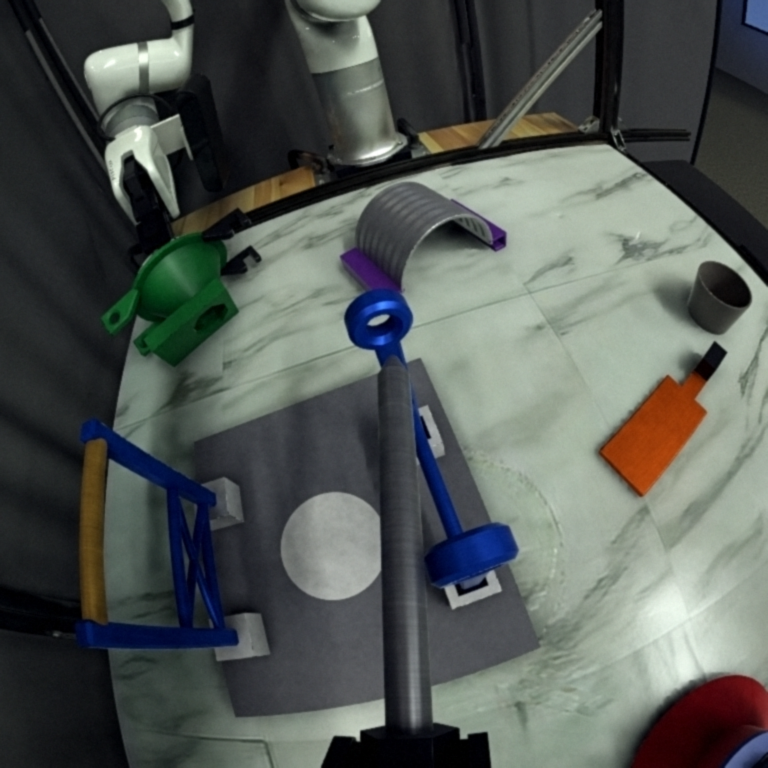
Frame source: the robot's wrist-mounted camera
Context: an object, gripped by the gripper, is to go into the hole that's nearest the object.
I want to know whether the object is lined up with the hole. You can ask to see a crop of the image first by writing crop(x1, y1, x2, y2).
crop(310, 300, 490, 480)
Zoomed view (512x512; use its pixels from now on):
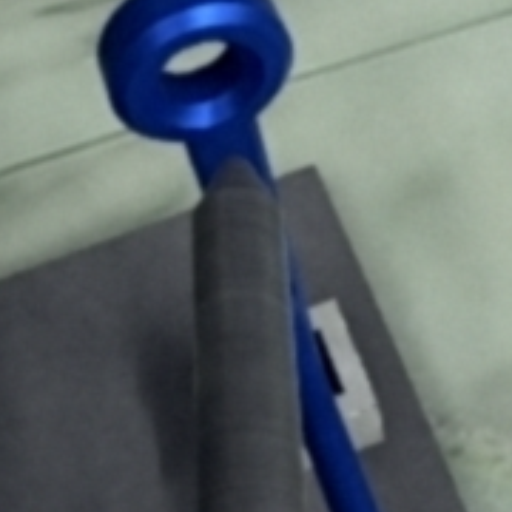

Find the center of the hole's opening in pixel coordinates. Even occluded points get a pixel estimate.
(206, 86)

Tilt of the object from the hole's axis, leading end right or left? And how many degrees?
Right, 13°

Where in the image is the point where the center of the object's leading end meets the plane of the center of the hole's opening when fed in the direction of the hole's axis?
(202, 86)

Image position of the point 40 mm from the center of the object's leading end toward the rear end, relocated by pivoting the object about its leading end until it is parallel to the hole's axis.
(335, 421)

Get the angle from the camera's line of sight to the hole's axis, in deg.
49°

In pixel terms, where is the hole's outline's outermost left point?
(153, 107)

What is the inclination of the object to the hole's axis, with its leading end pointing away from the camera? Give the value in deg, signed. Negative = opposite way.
+8

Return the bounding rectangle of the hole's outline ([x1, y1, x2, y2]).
[151, 43, 260, 125]

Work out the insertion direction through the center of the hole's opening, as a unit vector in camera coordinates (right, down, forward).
[-0.28, -0.78, 0.56]

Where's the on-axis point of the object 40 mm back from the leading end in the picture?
(248, 423)
